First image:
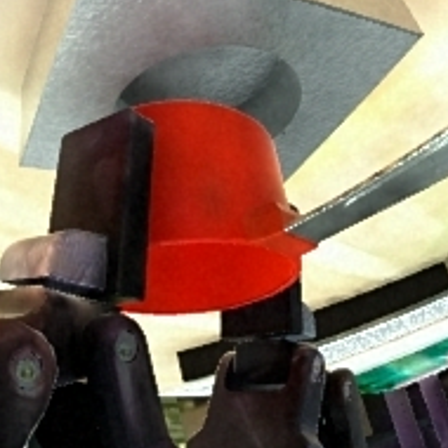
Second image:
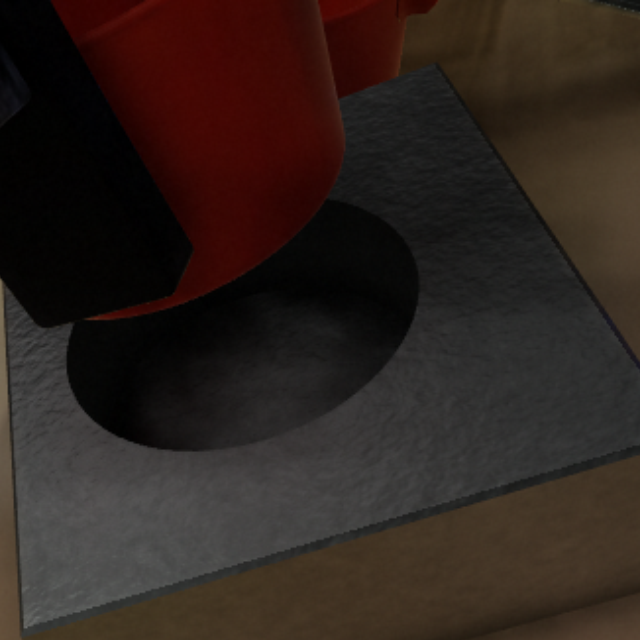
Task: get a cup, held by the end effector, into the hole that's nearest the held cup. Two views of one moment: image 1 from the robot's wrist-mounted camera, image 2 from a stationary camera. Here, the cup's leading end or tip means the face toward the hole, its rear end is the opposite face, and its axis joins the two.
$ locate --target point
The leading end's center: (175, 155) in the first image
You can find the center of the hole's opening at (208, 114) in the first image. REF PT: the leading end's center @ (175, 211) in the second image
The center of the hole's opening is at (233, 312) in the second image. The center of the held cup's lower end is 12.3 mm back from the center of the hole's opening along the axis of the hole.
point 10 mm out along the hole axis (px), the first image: (215, 143)
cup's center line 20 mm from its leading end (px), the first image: (180, 226)
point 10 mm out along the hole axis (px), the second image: (216, 258)
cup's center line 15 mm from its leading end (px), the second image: (135, 115)
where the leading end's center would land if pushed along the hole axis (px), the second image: (197, 278)
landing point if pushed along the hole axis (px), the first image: (168, 117)
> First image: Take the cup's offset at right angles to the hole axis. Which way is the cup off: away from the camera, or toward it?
toward
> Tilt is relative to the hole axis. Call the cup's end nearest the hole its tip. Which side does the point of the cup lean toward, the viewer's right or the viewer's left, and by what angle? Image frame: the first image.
The viewer's right, 6°
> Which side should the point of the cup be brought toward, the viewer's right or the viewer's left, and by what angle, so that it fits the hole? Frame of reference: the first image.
The viewer's left, 6°
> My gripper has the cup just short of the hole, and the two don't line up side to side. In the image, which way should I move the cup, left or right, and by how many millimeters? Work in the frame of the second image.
Right, 3.4 mm
